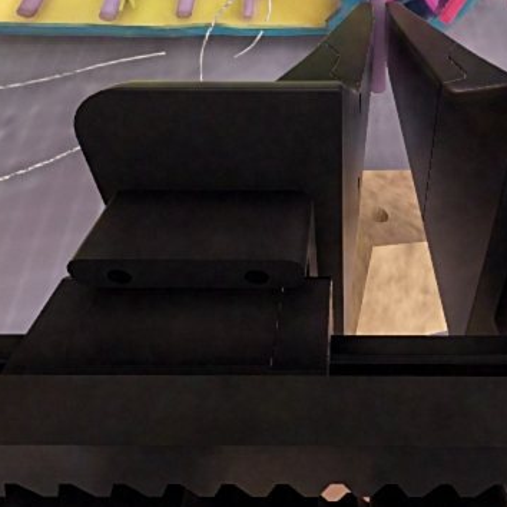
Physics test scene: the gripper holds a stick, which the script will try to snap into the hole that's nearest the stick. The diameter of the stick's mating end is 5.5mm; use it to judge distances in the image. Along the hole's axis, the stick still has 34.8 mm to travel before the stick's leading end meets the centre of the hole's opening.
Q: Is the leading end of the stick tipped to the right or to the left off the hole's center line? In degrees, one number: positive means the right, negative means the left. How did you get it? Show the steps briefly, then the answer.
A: Leading end at x=377, y=91
20 mm back along its center line: x=377, y=30
If it were straight, that would be at x=389, y=30
The difference has a component of 11.0 px to the left
At about 3.07 px/mm, that's 11.0 / 3.07 = 3.6 mm
Its back end leans asin(3.6 / 20) = 10° that way, so its leading end points to the right
Final answer: 10

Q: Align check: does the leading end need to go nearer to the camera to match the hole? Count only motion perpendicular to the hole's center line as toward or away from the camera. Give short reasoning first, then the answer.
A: Leading end at x=377, y=91, hole at x=377, y=213
Gap along the axis ≈ 34.8 mm
Pushed straight in, it lands at x=356, y=197
Its miss has a component of 9.6 px further from the camera
Scale that way ≈ 1.99 px/mm
Offset = 9.6 / 1.99 = 4.8 mm
Final answer: yes

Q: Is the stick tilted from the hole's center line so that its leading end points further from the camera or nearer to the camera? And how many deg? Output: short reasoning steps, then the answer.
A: If it were straight, the stick would be seen about 74° from end-on
It's seen about 70° from end-on
Its back end leans 74 - 70 = 4° nearer to the camera, so its leading end points further from the camera
Final answer: further, 4 deg
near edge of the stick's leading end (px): x=376, y=94
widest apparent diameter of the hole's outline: 24 px
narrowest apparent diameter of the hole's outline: 15 px
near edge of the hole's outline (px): x=375, y=221
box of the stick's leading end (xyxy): [368, 88, 385, 94]
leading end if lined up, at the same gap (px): x=398, y=101
